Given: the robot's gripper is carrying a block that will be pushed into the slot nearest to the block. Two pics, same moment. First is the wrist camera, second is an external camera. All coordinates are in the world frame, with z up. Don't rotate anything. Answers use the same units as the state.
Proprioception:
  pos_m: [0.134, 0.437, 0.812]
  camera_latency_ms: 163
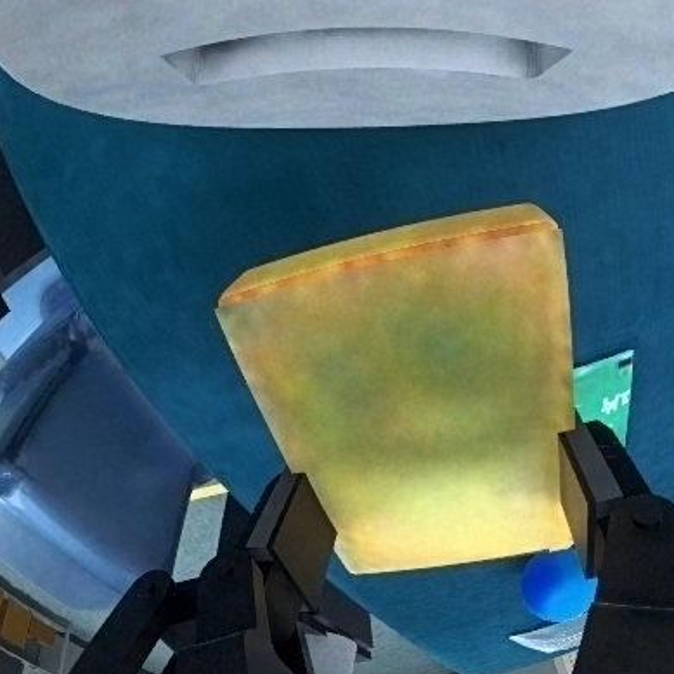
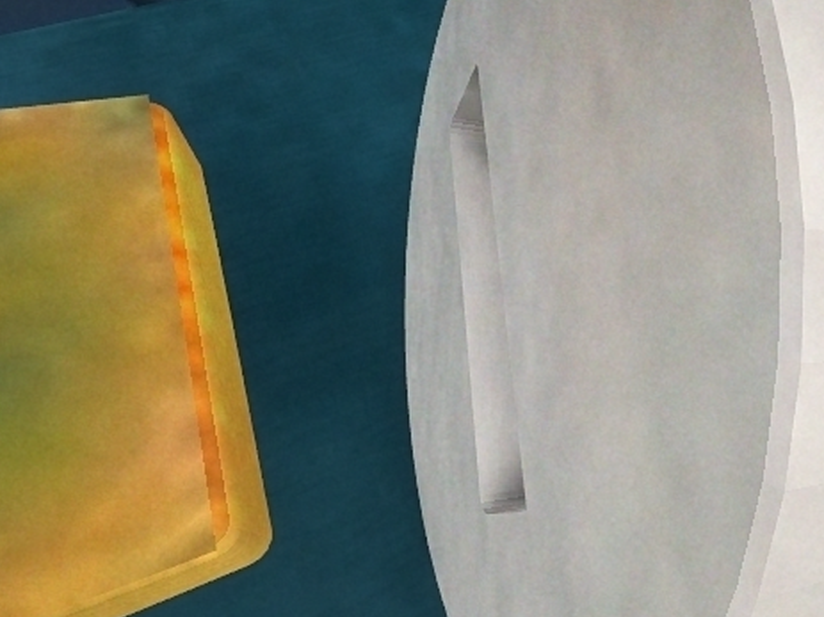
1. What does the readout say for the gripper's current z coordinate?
0.812 m
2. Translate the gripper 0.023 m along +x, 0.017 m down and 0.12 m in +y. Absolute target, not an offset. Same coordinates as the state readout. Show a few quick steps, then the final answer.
Now at [0.134, 0.437, 0.812]
Move by [0.023, 0.120, -0.017]
x: 0.134 + 0.023 = 0.157
y: 0.437 + 0.120 = 0.557
z: 0.812 - 0.017 = 0.795
=> [0.157, 0.557, 0.795]
